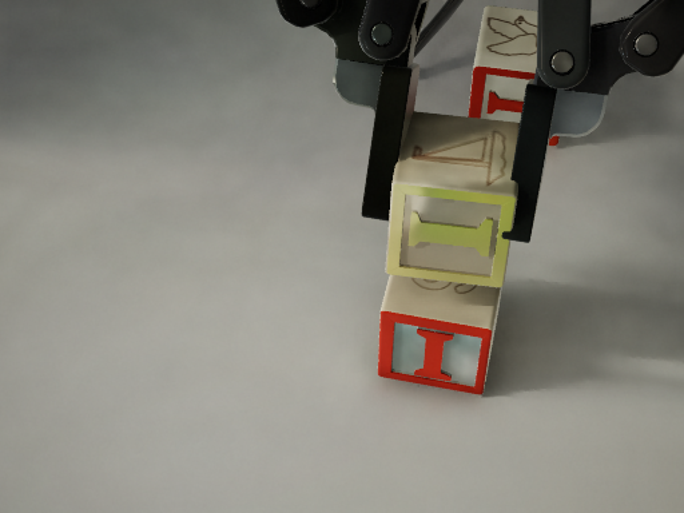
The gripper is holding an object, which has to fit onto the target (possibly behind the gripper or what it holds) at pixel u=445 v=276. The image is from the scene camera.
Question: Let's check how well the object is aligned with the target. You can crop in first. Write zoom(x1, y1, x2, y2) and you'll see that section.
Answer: zoom(310, 150, 590, 430)
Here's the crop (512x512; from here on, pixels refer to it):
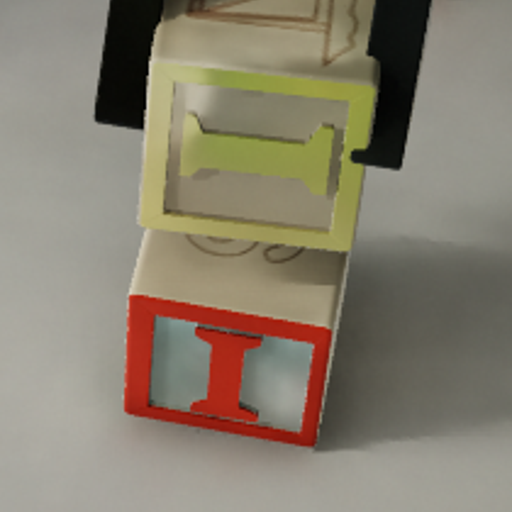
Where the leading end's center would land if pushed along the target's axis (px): [247, 229]
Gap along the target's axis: 12.8 mm
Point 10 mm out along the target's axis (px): [252, 185]
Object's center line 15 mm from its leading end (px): [262, 87]
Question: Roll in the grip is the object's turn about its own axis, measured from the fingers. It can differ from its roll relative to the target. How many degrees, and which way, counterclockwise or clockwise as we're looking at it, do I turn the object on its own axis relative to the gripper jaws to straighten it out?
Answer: 4 degrees clockwise
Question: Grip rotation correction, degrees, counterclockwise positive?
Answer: -4°
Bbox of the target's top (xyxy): [126, 136, 364, 331]
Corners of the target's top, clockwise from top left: [167, 136], [364, 169], [334, 331], [126, 294]
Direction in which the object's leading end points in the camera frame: [-0.04, 0.76, 0.65]
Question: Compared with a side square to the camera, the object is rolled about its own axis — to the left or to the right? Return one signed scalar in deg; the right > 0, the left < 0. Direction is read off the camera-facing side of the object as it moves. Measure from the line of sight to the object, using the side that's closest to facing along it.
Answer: 0
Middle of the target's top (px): [248, 230]
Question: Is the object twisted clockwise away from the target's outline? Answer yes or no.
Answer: No
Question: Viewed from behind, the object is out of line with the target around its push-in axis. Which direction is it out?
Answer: Counterclockwise
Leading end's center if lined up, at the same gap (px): [253, 172]
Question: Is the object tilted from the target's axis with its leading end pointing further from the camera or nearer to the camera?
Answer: Nearer
